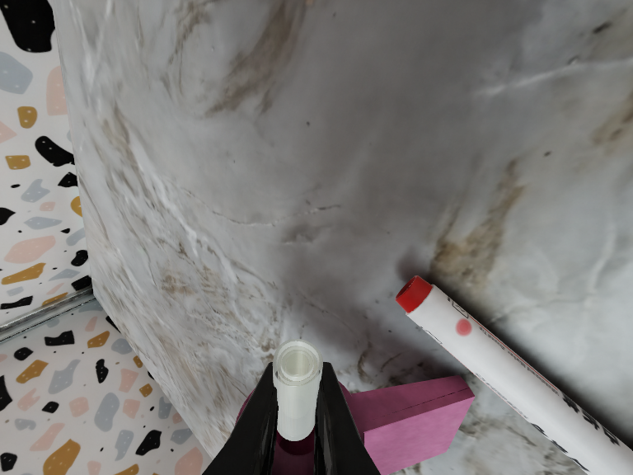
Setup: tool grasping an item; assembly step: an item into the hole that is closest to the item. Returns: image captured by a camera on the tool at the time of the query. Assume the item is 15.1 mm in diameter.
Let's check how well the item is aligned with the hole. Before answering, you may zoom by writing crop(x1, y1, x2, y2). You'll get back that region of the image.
crop(210, 290, 380, 460)
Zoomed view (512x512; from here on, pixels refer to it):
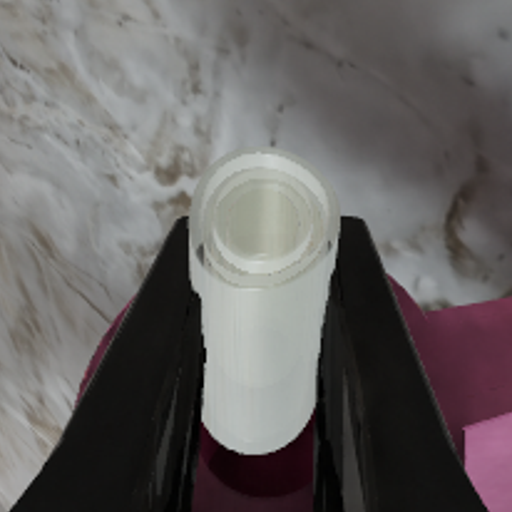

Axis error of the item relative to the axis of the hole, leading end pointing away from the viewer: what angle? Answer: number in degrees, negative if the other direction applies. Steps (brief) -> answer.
If it were straight, the item would be seen about 28° from end-on
It's seen about 22° from end-on
Its back end leans 28 - 22 = 6° toward the viewer, so its leading end points away from the viewer
=> 6

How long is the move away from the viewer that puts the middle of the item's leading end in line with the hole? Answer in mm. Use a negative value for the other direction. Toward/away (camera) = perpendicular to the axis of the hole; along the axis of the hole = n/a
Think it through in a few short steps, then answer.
Leading end at (257, 381), hole at (269, 405)
Gap along the axis ≈ 2.3 mm
Pushed straight in, it lands at (257, 391)
Its miss has a component of 14.6 px away from the viewer
Scale that way ≈ 8.86 px/mm
Offset = 14.6 / 8.86 = 1.6 mm
=> -1.6

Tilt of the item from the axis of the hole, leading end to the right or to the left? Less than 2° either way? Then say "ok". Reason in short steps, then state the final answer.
Leading end at (257, 381)
30 mm back along its center line: (262, 246)
If it were straight, that would be at (255, 218)
The difference has a component of 6.8 px to the right
At about 9.76 px/mm, that's 6.8 / 9.76 = 0.7 mm
Its back end leans asin(0.7 / 30) = 1° that way, so its leading end points to the left
=> ok
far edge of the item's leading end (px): (257, 316)
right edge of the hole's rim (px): (346, 401)
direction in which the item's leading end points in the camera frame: [-0.06, 0.83, 0.55]
